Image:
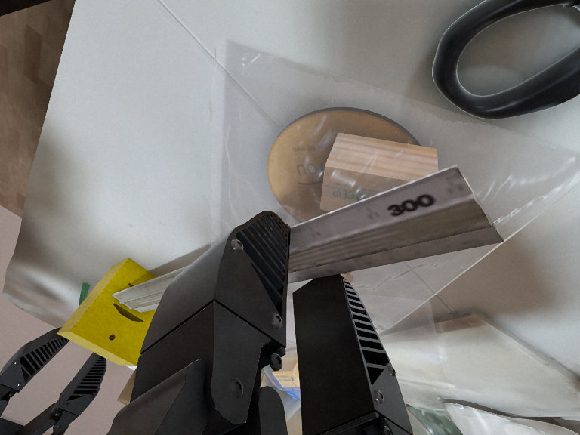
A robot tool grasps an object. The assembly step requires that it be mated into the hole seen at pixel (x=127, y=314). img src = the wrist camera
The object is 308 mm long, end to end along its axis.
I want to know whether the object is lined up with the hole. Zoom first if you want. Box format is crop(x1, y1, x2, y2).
crop(80, 260, 180, 360)
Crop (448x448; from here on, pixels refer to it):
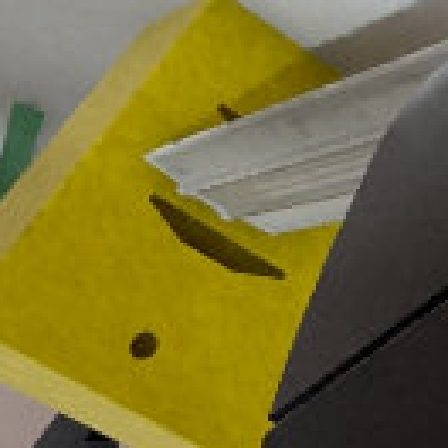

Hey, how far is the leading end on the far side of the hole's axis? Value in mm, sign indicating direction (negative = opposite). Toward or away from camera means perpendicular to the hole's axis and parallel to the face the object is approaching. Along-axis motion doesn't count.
-1.0

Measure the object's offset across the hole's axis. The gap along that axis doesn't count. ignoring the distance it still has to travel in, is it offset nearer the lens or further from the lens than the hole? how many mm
nearer the lens, 1.0 mm

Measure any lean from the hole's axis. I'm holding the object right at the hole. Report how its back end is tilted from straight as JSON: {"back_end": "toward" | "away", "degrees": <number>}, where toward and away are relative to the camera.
{"back_end": "toward", "degrees": 3}

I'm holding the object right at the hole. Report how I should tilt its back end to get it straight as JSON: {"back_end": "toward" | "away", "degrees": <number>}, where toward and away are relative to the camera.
{"back_end": "away", "degrees": 3}

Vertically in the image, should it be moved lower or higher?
Lower

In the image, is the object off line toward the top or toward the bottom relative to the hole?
Toward the top

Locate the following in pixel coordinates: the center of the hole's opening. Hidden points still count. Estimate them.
(214, 245)

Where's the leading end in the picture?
(207, 199)

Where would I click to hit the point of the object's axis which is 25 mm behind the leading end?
(246, 189)

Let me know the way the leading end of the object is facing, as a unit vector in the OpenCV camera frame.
[-0.68, 0.28, 0.68]

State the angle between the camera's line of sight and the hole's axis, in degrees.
20

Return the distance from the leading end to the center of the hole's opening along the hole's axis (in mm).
2.1

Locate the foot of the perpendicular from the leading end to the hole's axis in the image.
(218, 244)

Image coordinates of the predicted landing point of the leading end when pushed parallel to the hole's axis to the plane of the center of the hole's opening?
(203, 200)

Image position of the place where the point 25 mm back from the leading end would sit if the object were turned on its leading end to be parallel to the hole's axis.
(254, 187)
